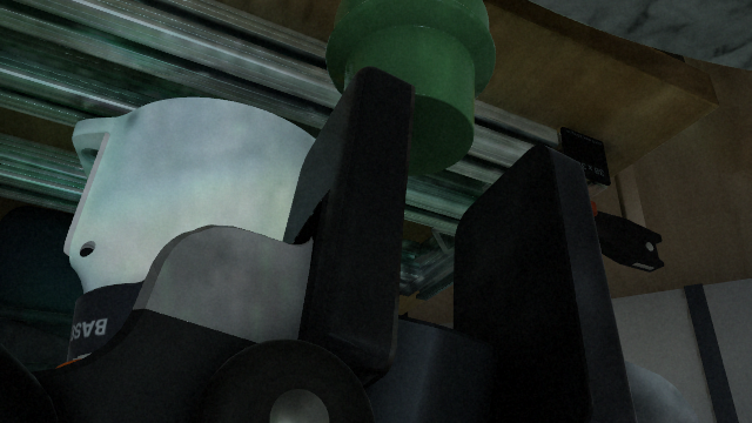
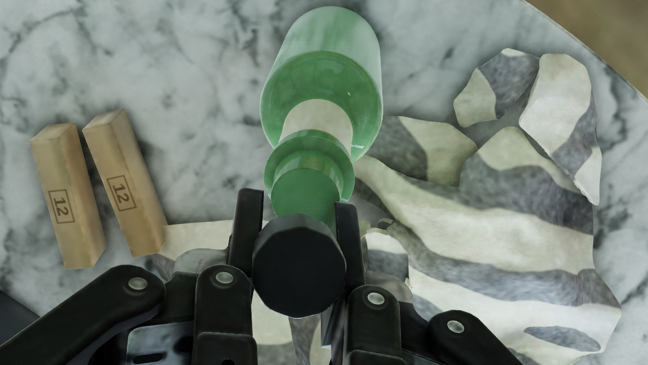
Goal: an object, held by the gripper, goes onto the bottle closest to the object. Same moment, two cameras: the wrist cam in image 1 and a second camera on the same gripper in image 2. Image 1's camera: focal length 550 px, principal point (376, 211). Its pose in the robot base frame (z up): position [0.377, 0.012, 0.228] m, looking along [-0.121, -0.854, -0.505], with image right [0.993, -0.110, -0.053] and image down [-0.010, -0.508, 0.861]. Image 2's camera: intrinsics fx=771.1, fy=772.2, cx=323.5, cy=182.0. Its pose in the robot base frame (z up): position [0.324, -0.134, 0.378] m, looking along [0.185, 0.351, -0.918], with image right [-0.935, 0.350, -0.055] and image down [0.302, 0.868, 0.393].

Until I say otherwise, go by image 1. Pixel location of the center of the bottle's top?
(407, 139)

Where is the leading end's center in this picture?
(405, 332)

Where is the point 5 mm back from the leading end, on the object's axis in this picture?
(396, 374)

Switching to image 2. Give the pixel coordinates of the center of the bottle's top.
(305, 200)

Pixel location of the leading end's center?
(295, 256)

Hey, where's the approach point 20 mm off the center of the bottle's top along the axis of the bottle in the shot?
(299, 231)

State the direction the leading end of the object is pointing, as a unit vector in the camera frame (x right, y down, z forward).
[-0.08, -0.19, 0.98]

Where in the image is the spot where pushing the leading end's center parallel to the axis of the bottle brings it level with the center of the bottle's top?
(304, 205)

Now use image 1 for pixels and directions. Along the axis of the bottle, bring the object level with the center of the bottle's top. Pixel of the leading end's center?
(411, 132)

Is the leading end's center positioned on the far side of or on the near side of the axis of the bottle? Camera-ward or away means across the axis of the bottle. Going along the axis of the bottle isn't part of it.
Near side

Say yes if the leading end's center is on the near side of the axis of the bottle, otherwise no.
Yes

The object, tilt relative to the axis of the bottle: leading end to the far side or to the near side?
Near side

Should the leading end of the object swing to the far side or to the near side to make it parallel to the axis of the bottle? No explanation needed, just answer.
Far side
